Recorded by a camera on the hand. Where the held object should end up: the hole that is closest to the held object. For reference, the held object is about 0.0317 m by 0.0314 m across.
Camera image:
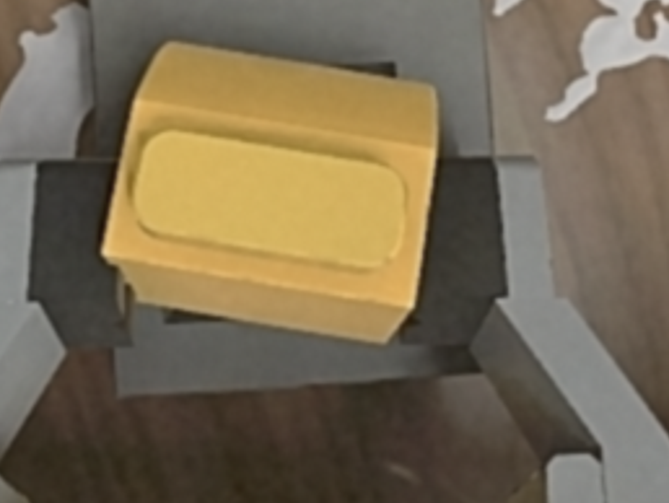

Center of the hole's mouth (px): (279, 193)
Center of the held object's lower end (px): (279, 200)
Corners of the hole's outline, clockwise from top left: (146, 77), (395, 61), (411, 307), (163, 324)
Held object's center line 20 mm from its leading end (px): (281, 156)
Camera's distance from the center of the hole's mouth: 15.7 cm
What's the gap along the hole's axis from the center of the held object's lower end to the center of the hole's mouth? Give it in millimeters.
Can't tell exactly from nearly end-on: about 2 to 19 mm. A side view would settle it.
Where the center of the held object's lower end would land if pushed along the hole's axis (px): (279, 199)
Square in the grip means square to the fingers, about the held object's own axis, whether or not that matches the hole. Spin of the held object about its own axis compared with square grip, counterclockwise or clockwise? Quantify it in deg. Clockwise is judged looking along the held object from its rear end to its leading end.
10 degrees clockwise
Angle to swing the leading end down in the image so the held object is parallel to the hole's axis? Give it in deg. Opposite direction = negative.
-15
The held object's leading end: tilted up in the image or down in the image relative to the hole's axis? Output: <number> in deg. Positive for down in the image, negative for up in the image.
15
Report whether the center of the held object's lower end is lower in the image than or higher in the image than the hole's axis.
Lower
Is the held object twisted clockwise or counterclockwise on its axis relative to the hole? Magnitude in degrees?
14 degrees clockwise
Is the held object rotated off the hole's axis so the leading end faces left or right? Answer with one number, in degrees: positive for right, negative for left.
0
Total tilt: 15 degrees
